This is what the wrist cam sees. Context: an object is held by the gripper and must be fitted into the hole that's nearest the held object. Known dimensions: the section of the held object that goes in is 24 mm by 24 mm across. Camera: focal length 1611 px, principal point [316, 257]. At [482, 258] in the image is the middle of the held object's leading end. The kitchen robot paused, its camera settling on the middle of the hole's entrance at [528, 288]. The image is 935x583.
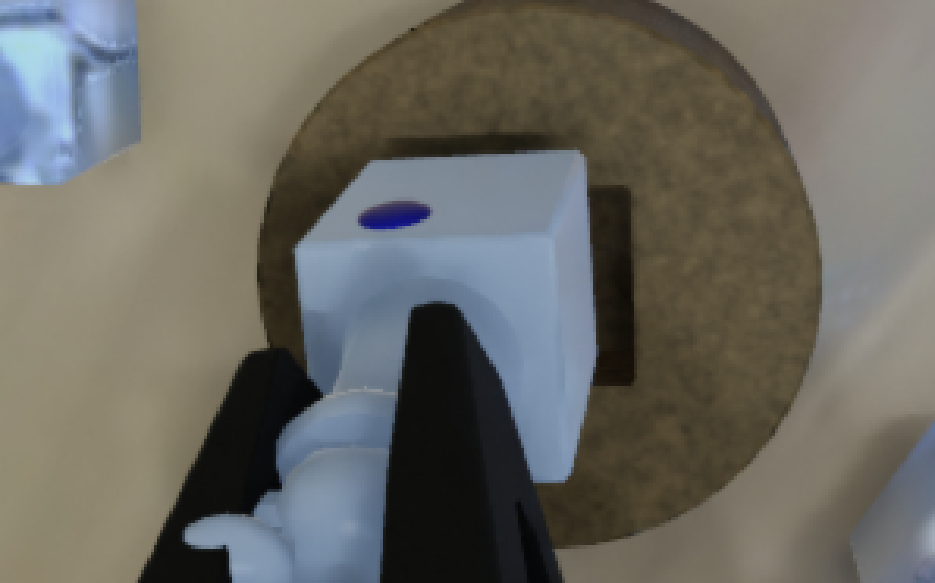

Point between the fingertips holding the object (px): [372, 355]
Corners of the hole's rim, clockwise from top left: [421, 190], [630, 184], [635, 385], [433, 386]
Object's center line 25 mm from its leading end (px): [445, 334]
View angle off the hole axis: 15°
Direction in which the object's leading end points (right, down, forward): [0.24, -0.29, 0.93]
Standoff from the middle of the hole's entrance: 15.8 mm
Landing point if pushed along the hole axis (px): [497, 228]

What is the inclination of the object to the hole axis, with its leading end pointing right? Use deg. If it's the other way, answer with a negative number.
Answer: 1

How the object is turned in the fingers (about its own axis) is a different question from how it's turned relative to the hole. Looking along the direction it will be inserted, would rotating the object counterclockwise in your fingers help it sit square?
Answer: Yes

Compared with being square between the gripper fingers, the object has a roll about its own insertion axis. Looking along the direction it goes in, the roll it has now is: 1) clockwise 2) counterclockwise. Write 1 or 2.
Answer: 1

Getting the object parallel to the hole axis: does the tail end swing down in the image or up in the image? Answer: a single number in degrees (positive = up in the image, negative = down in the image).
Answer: 4

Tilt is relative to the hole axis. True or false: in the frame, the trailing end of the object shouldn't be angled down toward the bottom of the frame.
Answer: True

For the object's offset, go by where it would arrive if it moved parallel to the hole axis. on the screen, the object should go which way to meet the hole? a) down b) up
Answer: a

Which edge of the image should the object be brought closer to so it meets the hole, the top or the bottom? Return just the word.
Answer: bottom
